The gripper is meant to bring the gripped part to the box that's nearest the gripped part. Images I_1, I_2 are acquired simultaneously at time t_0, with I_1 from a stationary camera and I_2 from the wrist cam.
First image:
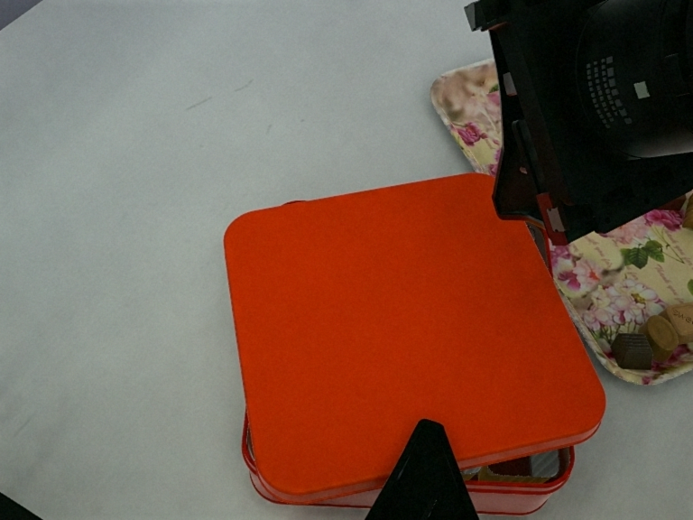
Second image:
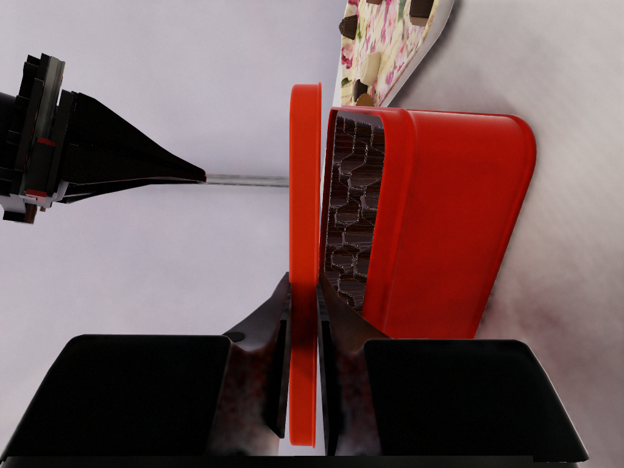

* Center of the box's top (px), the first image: [408, 328]
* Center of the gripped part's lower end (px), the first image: [397, 320]
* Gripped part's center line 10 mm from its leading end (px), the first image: [398, 311]
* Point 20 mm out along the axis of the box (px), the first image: [411, 312]
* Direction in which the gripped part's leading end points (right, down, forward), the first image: [0.02, 0.60, 0.80]
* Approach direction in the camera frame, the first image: [-0.02, 0.53, 0.85]
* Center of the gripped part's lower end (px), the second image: [318, 247]
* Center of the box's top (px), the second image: [334, 238]
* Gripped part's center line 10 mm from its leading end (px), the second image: [305, 247]
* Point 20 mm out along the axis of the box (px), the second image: [308, 238]
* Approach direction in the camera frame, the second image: [1.00, 0.02, 0.09]
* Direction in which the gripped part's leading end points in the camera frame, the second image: [1.00, 0.02, -0.02]
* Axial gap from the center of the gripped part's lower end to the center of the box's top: 12.4 mm
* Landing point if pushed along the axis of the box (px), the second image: [334, 248]
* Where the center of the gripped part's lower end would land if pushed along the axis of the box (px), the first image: [396, 330]
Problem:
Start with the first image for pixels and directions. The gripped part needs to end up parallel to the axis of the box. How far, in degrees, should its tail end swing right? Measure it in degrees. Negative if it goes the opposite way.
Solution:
3
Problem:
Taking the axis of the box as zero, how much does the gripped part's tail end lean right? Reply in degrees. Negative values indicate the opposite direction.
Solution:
-3
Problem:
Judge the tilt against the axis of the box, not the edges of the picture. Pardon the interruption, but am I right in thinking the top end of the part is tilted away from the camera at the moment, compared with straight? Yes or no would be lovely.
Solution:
Yes
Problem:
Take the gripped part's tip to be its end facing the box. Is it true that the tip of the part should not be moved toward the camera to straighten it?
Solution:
Yes
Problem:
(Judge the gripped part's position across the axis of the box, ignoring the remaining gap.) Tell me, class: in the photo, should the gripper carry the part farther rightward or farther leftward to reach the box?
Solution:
It should carry it farther rightward.
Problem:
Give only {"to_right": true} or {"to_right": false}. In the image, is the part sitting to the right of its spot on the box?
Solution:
{"to_right": false}
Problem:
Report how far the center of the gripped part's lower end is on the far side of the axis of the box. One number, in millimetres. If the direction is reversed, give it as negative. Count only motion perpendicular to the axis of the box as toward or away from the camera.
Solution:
-3.0
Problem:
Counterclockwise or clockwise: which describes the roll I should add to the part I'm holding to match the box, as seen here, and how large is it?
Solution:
Clockwise, 15°.
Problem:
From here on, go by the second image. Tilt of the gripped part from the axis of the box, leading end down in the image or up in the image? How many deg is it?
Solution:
0 degrees
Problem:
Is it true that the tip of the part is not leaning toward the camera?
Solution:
No
